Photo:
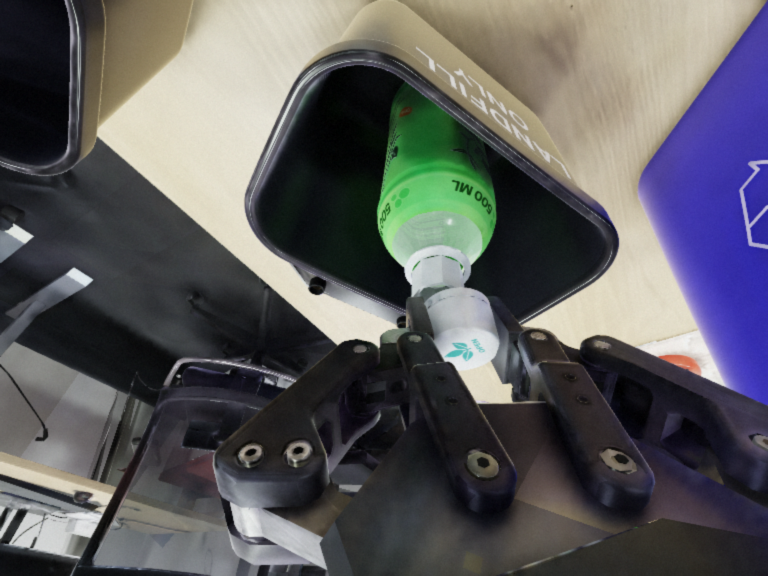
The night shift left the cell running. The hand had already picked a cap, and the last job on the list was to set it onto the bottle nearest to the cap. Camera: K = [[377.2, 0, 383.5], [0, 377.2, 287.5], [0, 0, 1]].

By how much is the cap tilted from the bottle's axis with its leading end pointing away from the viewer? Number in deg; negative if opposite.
1
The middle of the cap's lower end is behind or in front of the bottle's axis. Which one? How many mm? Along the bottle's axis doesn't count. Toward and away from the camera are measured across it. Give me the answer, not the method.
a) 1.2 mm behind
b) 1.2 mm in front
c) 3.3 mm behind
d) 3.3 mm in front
d
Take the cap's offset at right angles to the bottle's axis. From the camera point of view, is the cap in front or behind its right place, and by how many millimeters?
In front, 3.3 mm
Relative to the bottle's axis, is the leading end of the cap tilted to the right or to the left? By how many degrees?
Left, 5°
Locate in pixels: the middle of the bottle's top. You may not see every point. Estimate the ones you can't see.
(438, 300)
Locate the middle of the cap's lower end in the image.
(454, 311)
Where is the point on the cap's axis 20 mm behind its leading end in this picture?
(462, 349)
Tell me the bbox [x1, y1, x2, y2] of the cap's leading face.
[420, 286, 489, 332]
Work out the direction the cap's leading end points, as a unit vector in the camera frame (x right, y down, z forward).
[-0.02, -0.71, 0.70]
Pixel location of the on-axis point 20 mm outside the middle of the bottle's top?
(439, 336)
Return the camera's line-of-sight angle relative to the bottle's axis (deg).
49°
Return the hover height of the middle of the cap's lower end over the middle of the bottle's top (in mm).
9.1 mm
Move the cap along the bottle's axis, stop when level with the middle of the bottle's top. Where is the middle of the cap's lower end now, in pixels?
(453, 295)
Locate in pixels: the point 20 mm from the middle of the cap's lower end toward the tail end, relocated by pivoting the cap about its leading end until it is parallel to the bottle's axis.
(457, 350)
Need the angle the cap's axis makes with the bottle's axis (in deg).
5°
